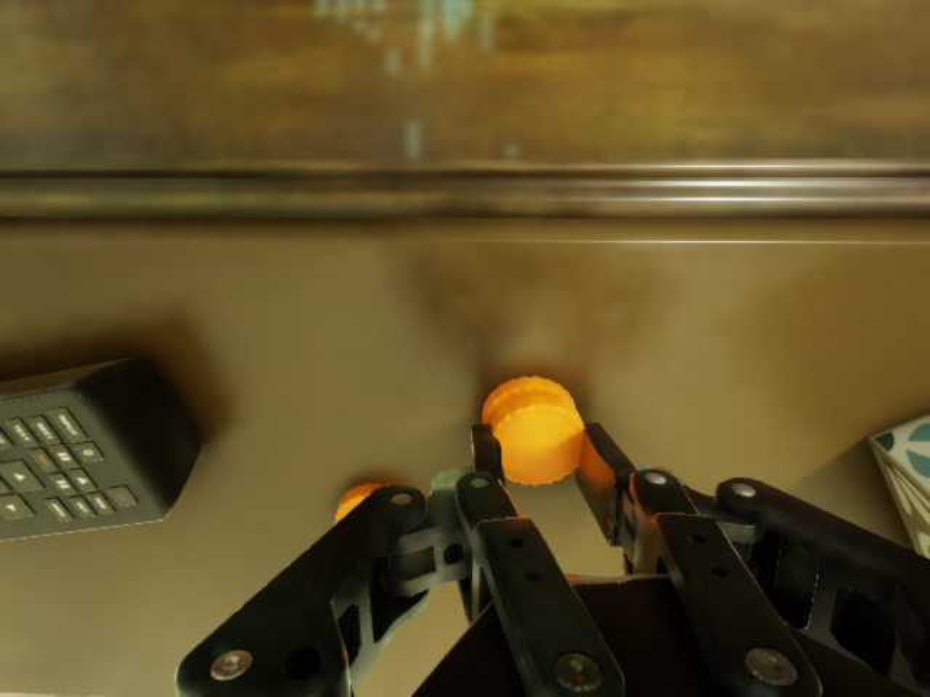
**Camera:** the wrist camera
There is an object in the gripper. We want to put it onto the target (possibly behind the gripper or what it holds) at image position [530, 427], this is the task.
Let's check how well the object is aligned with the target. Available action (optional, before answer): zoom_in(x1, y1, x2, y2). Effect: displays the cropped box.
zoom_in(420, 350, 630, 560)
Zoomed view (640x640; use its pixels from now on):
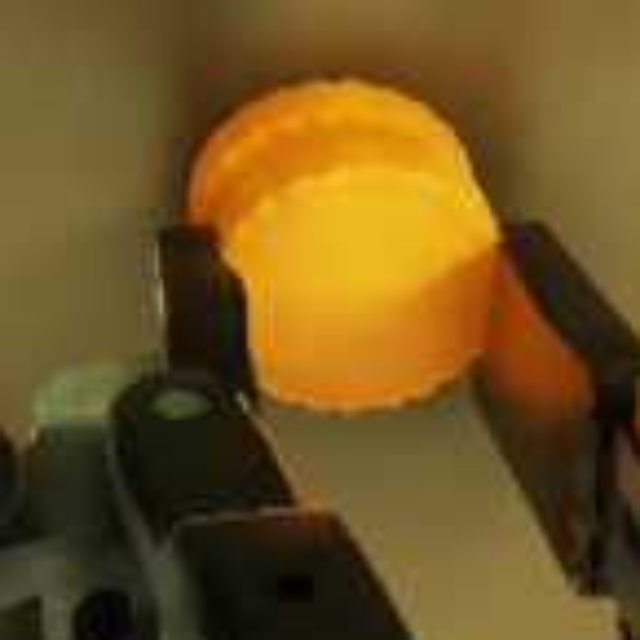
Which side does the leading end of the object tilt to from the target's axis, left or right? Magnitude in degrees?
left, 4°
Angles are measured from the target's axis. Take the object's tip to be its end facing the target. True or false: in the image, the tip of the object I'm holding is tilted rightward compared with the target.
False
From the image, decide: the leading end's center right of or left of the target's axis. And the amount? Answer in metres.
right, 0.0013 m
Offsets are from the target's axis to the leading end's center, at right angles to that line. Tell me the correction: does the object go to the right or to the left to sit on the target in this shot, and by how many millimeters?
To the left, 1.3 millimeters
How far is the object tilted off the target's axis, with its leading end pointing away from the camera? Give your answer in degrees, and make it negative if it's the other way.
2
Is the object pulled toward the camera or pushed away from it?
pushed
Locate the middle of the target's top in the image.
(334, 235)
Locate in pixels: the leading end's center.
(349, 258)
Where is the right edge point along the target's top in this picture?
(483, 219)
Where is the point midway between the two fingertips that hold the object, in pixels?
(348, 308)
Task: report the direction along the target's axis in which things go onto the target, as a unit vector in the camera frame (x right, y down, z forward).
[0.04, -0.49, 0.87]
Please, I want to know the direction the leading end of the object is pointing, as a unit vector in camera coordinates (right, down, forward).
[-0.03, -0.45, 0.89]
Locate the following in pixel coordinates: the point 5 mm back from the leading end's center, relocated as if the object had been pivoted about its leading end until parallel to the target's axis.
(353, 288)
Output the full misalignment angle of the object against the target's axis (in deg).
5°
